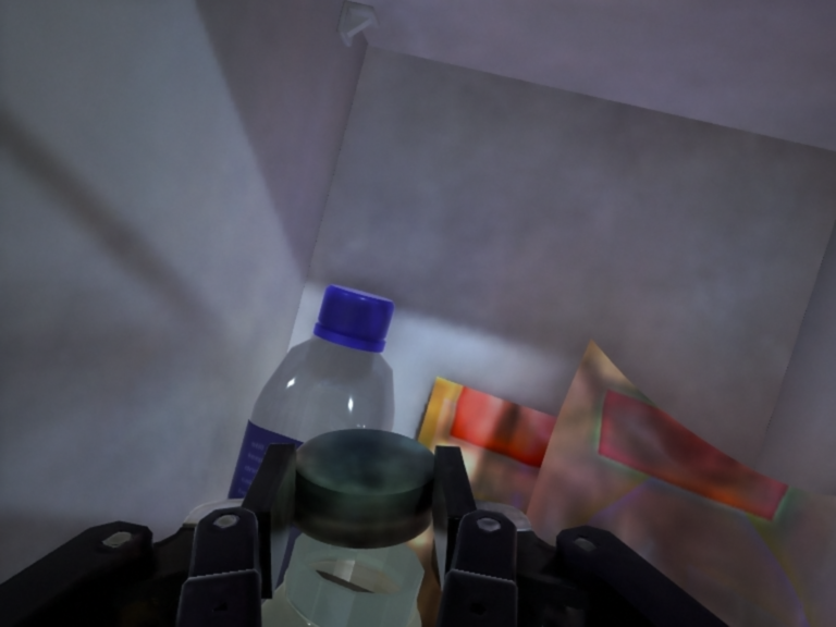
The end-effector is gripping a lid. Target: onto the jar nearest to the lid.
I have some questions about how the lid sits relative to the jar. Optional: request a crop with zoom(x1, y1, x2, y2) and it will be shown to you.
zoom(280, 387, 520, 627)
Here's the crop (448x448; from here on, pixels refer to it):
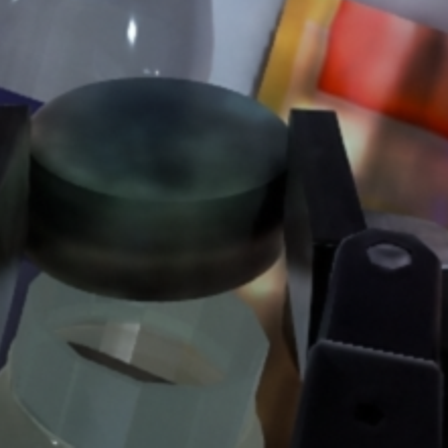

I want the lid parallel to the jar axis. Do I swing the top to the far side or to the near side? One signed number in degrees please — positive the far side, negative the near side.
6

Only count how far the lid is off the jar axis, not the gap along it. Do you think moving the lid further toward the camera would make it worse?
No

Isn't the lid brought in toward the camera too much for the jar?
No

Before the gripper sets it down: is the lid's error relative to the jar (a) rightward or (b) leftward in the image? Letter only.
b

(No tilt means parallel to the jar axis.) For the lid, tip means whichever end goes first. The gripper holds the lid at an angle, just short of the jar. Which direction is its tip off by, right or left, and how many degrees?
Right, 10 degrees

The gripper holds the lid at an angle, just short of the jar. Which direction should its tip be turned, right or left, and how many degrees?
Left, 10 degrees

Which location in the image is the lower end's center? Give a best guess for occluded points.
(153, 220)

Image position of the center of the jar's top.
(150, 313)

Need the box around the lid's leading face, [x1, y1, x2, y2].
[14, 157, 288, 302]

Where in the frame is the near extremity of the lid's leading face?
(131, 302)

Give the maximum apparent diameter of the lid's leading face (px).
274 px

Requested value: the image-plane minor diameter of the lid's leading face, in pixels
145 px

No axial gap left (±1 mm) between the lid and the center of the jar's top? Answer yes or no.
No

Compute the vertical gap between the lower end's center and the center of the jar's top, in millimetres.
12.2 mm

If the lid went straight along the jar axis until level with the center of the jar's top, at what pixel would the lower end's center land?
(133, 291)
